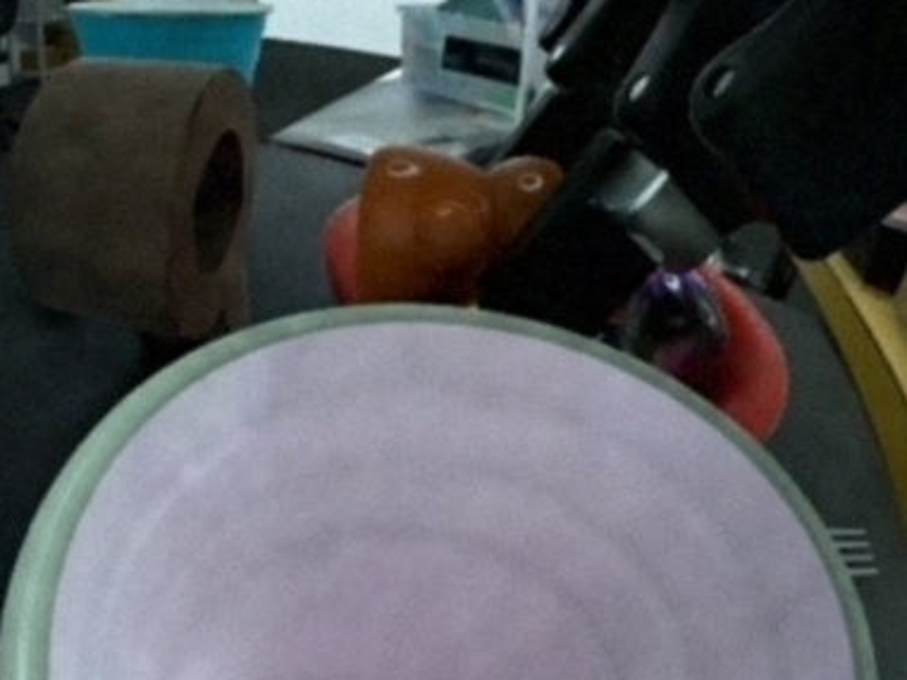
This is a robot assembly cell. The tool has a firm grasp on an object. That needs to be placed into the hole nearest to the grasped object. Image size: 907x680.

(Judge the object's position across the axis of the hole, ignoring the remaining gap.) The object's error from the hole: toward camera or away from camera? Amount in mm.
Toward camera, 16.7 mm.
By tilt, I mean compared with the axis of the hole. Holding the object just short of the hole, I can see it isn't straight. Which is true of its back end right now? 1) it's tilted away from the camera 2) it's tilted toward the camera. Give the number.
2
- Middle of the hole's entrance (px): (221, 204)
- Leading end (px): (359, 230)
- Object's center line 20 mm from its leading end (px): (456, 237)
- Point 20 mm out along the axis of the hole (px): (301, 217)
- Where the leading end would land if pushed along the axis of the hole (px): (199, 204)
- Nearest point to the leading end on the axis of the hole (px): (362, 227)
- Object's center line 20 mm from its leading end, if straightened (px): (454, 247)
